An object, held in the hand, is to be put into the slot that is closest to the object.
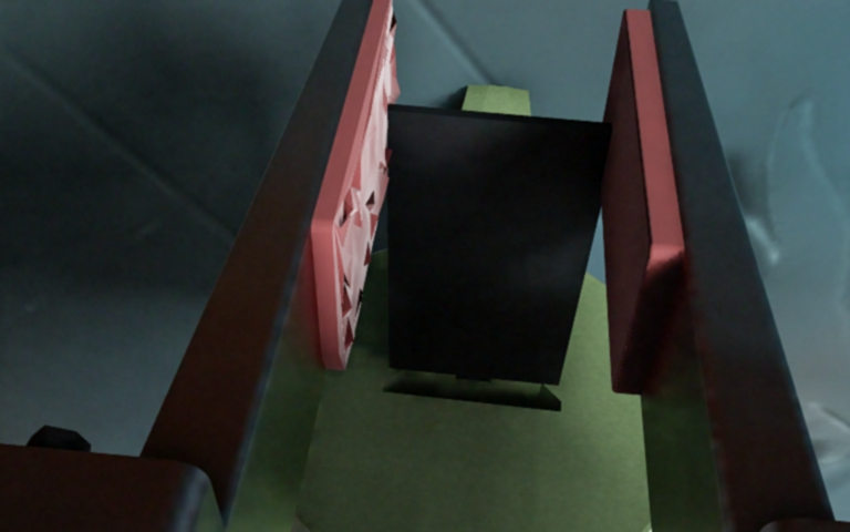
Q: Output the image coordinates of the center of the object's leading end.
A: (473, 376)
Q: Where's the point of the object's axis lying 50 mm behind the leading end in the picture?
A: (497, 155)
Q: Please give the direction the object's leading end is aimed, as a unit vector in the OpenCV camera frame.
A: [-0.02, 0.67, 0.74]
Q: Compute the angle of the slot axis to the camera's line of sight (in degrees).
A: 35.5 degrees
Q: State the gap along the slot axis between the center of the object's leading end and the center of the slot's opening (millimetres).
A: 0 mm
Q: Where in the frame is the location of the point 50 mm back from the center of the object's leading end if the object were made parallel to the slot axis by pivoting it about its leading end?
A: (502, 151)
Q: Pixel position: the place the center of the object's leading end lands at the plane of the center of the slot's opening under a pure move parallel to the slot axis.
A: (473, 376)
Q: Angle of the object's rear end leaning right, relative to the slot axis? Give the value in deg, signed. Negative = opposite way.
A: -0.7
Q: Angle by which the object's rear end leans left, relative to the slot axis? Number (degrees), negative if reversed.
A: 0.7
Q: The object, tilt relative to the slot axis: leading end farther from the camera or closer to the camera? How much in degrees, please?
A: Farther, 1.1 degrees
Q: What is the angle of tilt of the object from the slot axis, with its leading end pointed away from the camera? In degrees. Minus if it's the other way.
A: 1.1
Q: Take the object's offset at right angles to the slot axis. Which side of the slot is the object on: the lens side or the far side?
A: the far side
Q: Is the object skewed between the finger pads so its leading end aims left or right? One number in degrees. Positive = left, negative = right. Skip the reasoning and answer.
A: 0.9
